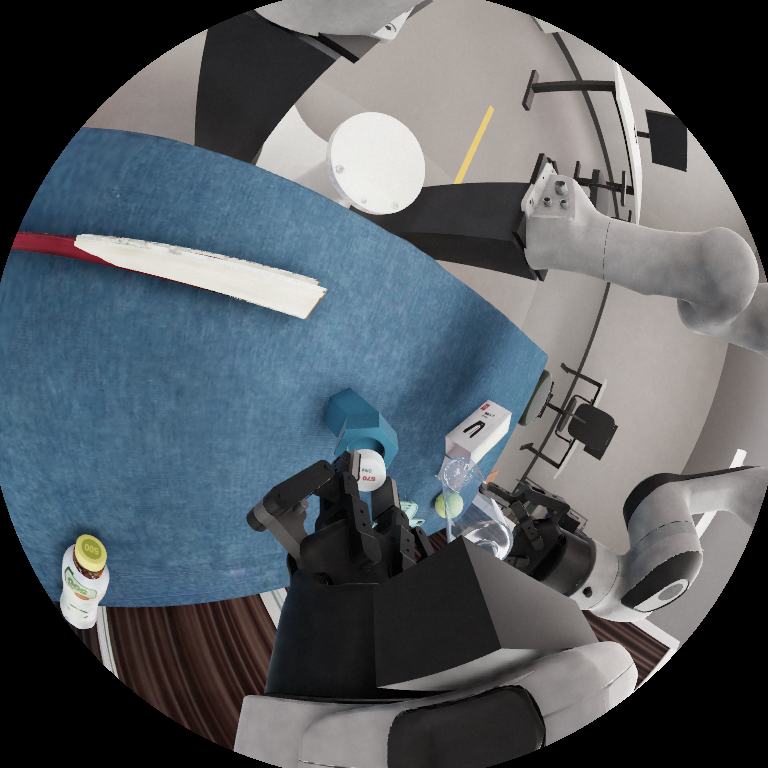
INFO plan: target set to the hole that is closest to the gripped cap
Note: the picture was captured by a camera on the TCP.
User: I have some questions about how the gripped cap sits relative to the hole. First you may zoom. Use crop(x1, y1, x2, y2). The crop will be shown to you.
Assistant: crop(320, 400, 420, 500)
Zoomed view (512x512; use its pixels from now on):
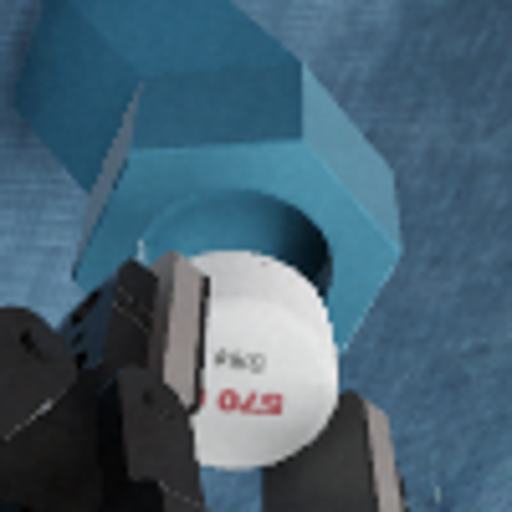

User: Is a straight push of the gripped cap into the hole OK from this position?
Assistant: No. Tilt the gripped cap's back end 7.6° further from the camera, pivoting on its leading end. Move the gripped cap 1.9 mm further from the camera. Then push it straight in.

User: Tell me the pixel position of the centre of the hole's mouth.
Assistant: (234, 269)

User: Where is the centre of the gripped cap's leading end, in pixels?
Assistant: (232, 335)

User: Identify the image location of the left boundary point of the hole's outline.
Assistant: (136, 263)

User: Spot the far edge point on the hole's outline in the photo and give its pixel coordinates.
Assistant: (230, 344)

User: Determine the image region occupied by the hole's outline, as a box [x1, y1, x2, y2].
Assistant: [137, 189, 332, 343]

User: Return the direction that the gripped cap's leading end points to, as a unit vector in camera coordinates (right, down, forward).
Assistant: [-0.06, -0.25, 0.97]

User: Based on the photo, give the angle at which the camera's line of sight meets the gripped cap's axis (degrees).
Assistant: 31.7°

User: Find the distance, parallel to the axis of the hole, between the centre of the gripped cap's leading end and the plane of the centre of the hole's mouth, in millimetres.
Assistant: 20.9 mm

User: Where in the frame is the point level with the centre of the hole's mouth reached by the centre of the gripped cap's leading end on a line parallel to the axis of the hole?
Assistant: (236, 261)
